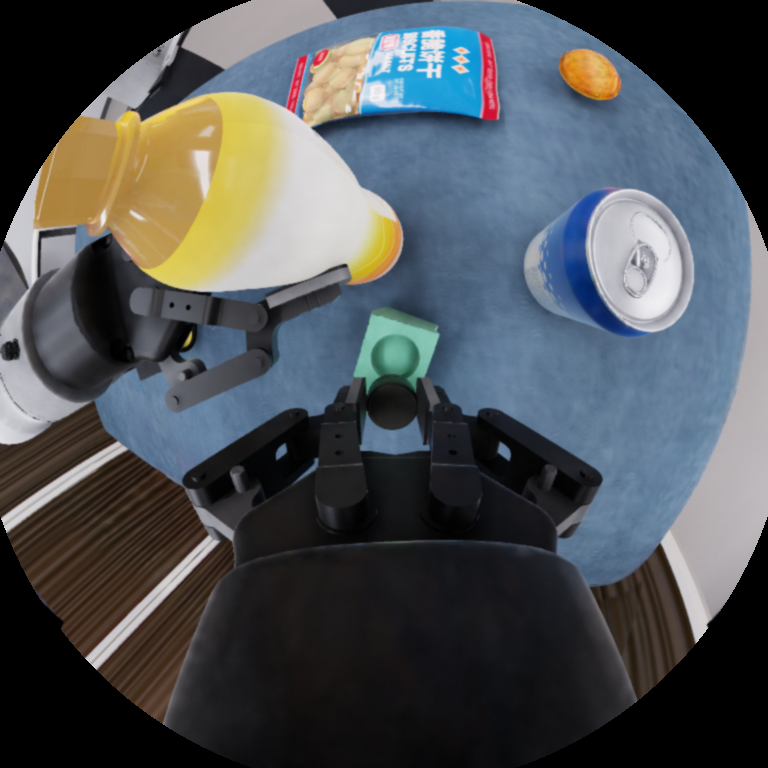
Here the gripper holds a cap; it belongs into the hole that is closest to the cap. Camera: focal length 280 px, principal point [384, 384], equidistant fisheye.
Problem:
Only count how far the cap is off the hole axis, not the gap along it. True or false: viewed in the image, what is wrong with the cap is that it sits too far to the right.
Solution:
False
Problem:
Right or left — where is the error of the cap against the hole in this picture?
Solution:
Left
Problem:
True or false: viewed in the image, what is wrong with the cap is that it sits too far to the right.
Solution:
False
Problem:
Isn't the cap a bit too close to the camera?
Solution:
No
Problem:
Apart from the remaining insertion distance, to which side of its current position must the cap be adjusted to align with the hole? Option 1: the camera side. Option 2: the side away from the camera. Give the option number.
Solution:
1
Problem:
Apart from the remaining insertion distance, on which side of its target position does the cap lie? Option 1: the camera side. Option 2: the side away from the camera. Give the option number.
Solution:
2
